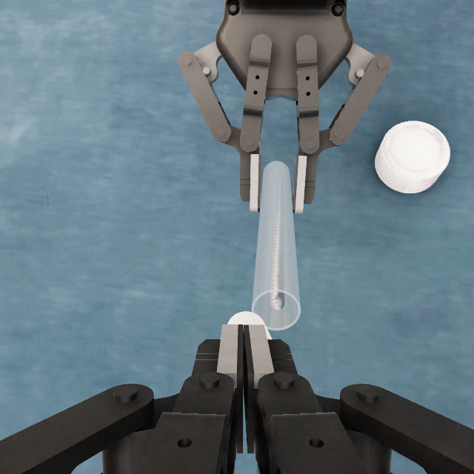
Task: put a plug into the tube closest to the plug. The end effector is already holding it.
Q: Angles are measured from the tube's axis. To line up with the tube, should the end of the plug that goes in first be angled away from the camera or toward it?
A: toward
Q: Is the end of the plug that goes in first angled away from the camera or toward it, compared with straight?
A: away
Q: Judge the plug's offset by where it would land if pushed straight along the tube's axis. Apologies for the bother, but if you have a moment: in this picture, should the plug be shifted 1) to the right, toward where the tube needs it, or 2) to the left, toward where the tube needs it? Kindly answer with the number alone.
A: 1
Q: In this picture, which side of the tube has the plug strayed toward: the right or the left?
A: It has strayed toward the left.
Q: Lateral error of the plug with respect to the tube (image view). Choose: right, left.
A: Left
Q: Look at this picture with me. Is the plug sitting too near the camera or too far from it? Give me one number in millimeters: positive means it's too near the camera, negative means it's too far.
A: +4 mm
